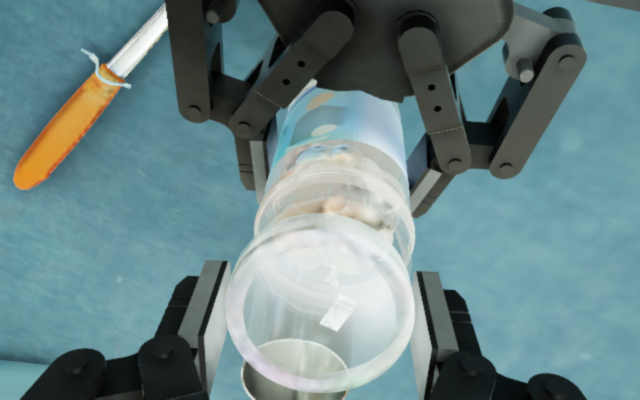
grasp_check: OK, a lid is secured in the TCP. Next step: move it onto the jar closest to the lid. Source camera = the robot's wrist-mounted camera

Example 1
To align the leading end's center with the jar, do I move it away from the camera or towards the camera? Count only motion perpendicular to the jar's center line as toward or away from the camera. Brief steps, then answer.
Leading end at [320, 296], jar at [329, 261]
Gap along the axis ≈ 14.3 mm
Pushed straight on, it lands at [323, 268]
Its miss has a component of 7.2 px away from the camera
Scale that way ≈ 2.46 px/mm
Offset = 7.2 / 2.46 = 2.9 mm
=> Towards
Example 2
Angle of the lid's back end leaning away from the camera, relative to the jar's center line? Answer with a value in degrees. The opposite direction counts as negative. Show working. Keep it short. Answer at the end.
If it were straight, the lid would be seen about 40° from end-on
It's seen about 30° from end-on
Its back end leans 40 - 30 = 10° towards the camera, so its leading end points away from the camera
=> -10
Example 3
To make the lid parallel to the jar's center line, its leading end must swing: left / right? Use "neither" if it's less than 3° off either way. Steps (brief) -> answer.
Leading end at [320, 296]
10 mm back along its center line: [319, 314]
If it were straight, that would be at [318, 319]
The difference has a component of 0.3 px right
At about 3.43 px/mm, that's 0.3 / 3.43 = 0.1 mm
Its back end leans asin(0.1 / 10) = 1° that way, so its leading end points left
=> neither
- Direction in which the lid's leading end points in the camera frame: [0.04, -0.36, 0.93]
